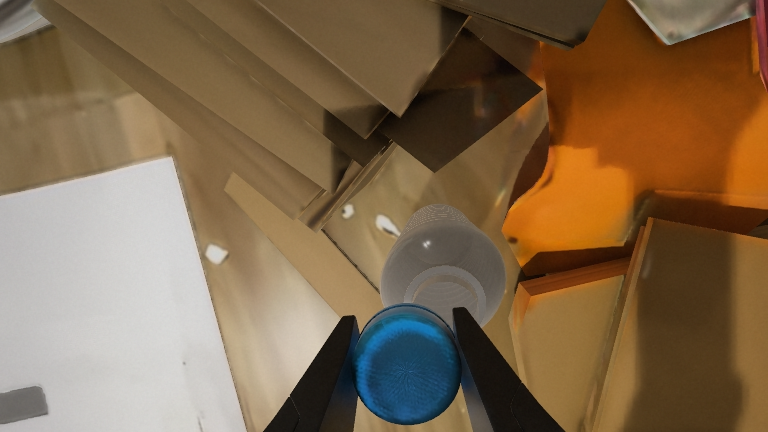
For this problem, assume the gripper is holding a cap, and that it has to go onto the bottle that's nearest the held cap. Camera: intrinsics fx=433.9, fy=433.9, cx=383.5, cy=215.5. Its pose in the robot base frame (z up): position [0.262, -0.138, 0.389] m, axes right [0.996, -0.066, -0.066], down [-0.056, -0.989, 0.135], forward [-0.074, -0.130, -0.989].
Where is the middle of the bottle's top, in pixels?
(445, 314)
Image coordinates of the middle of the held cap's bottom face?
(407, 354)
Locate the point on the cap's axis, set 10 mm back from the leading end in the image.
(406, 364)
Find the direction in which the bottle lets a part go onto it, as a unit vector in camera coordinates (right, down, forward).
[0.07, -0.13, 0.99]
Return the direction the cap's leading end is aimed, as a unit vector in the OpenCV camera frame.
[0.07, 0.03, 1.00]
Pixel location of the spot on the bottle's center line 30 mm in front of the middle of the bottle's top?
(451, 348)
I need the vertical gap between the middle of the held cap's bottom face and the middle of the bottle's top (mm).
32.6
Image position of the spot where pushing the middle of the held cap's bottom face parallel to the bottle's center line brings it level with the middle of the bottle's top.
(408, 316)
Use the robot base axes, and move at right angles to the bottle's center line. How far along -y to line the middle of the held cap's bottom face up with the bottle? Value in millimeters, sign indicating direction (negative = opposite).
-0.3
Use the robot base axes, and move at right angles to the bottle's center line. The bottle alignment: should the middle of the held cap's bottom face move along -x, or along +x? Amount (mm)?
14.1 mm +x
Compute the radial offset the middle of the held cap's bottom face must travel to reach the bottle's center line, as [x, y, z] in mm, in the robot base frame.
[14.1, 0.3, 0.0]
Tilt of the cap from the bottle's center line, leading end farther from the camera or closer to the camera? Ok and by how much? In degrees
9° farther
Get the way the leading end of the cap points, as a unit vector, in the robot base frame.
[-0.01, -0.16, -0.99]
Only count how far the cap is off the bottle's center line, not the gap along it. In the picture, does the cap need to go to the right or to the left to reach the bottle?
It needs to go to the right.
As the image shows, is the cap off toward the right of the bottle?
No
